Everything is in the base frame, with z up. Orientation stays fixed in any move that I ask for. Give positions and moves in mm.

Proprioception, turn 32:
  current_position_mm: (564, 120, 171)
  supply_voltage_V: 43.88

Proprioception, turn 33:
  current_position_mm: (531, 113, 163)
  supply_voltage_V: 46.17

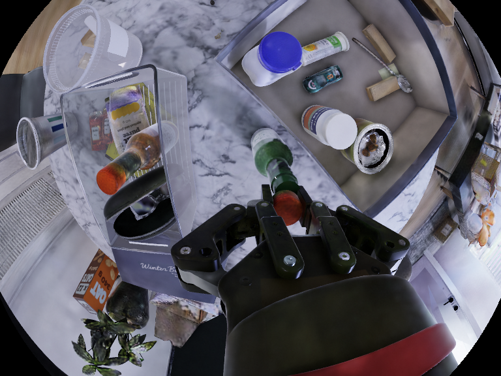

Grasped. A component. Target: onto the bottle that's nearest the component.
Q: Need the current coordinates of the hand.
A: (531, 113, 163)
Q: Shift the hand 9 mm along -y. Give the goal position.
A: (531, 104, 163)
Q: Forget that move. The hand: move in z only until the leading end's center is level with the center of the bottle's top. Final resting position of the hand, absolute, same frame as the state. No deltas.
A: (531, 113, 157)
